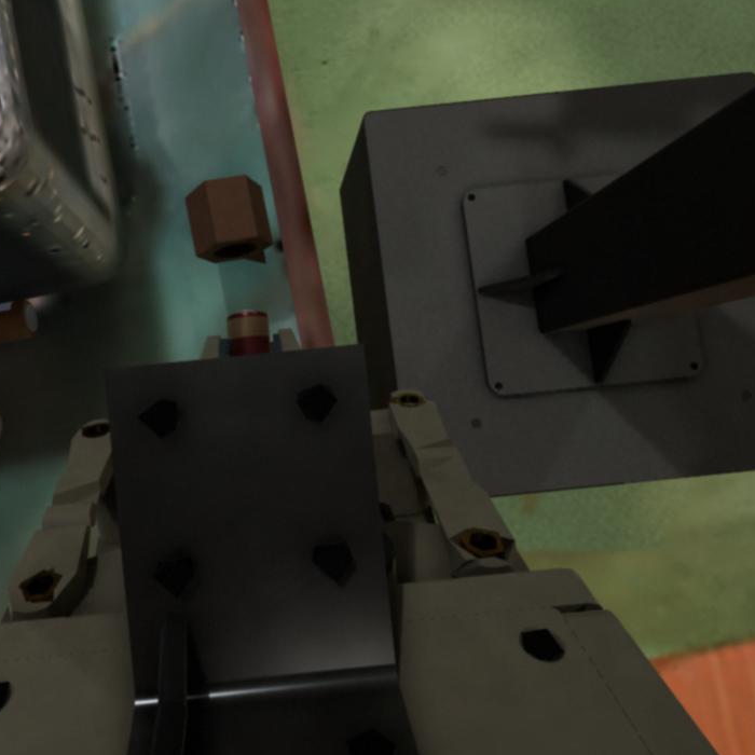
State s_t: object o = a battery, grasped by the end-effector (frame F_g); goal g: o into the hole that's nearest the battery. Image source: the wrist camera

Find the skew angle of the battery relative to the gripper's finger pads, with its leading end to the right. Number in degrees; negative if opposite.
0
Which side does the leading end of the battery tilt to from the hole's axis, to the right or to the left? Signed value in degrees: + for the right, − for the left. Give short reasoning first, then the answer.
Leading end at (246, 310)
10 mm back along its center line: (249, 340)
If it were straight, that would be at (252, 339)
The difference has a component of 3.1 px to the left
At about 2.99 px/mm, that's 3.1 / 2.99 = 1.0 mm
Its tail end leans asin(1.0 / 10) = 6° that way, so its leading end points to the right
Answer: +6
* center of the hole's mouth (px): (235, 250)
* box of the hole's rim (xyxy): [213, 243, 256, 258]
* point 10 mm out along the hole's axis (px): (240, 279)
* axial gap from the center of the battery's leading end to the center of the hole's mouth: 20.0 mm
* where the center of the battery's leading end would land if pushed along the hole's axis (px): (235, 253)
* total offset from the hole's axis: 3.2 mm
